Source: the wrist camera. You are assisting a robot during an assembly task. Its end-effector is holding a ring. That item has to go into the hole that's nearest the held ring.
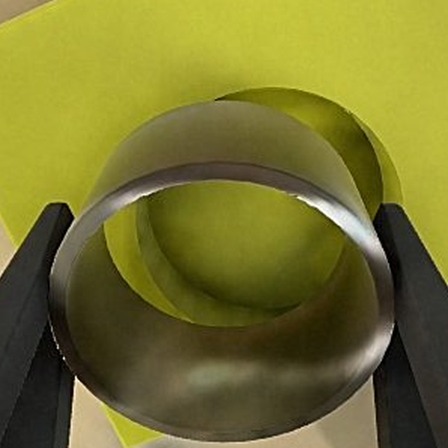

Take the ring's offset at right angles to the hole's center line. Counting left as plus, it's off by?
9.6 mm
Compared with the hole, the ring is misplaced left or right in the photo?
Left
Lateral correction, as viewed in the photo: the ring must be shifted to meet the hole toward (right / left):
Right
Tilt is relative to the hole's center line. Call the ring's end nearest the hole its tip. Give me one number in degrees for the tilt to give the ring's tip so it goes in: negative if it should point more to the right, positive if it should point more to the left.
+1.7°
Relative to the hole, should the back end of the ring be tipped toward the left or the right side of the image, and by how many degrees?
Toward the right side, 1.7 degrees
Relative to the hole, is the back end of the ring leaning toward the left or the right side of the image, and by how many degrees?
Toward the left side, 1.7 degrees
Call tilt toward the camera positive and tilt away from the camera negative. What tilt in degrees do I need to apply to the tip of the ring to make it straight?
-11.1°
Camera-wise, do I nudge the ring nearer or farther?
farther
